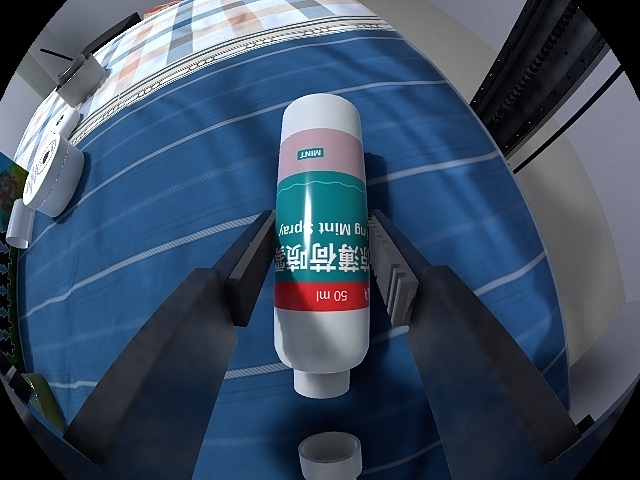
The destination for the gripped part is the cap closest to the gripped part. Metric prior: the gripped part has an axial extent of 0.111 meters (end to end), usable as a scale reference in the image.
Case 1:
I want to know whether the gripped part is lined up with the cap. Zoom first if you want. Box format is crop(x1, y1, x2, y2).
crop(120, 100, 500, 480)
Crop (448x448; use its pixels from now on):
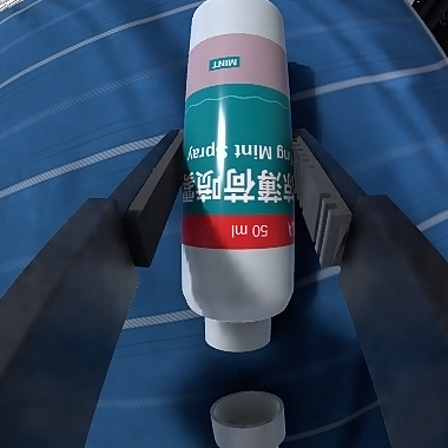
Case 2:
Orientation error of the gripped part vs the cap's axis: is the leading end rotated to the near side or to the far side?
far side
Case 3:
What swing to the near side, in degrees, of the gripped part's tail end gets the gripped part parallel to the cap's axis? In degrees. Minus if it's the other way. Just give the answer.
-5
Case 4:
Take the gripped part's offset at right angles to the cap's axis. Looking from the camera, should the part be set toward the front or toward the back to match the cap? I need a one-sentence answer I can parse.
It should be set toward the front.
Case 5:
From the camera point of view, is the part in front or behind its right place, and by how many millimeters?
Behind, 2 mm
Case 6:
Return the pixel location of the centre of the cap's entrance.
[246, 408]
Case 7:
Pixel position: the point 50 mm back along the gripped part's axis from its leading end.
[237, 182]
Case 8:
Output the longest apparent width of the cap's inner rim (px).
65 px
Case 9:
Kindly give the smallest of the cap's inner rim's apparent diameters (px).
32 px
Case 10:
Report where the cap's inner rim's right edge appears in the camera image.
[279, 403]
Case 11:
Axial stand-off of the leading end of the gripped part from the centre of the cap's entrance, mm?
27 mm
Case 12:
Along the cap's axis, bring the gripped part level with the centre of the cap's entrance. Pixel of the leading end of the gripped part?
[245, 405]
